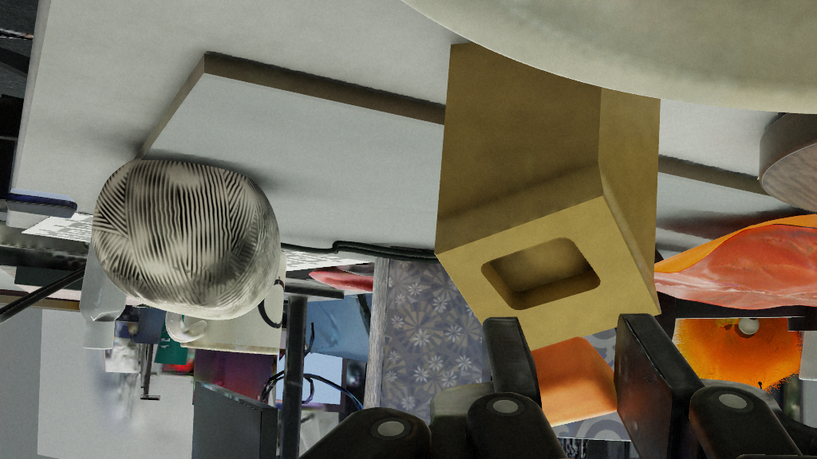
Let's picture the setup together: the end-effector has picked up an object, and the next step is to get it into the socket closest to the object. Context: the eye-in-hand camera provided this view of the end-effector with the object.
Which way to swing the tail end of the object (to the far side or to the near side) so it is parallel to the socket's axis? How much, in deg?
3 degrees to the near side

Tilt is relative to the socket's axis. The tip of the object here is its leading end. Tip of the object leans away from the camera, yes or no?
No

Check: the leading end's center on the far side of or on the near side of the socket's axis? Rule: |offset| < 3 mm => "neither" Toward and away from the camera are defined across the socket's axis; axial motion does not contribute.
neither

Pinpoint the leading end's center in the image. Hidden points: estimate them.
[556, 363]

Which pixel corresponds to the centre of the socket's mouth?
[540, 275]

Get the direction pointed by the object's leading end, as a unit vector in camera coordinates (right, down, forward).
[0.06, -0.67, 0.74]

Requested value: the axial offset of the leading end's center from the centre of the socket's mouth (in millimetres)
29.7

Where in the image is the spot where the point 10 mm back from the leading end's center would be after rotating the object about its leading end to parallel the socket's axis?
[559, 398]

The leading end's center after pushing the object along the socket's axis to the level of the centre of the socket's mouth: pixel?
[549, 275]
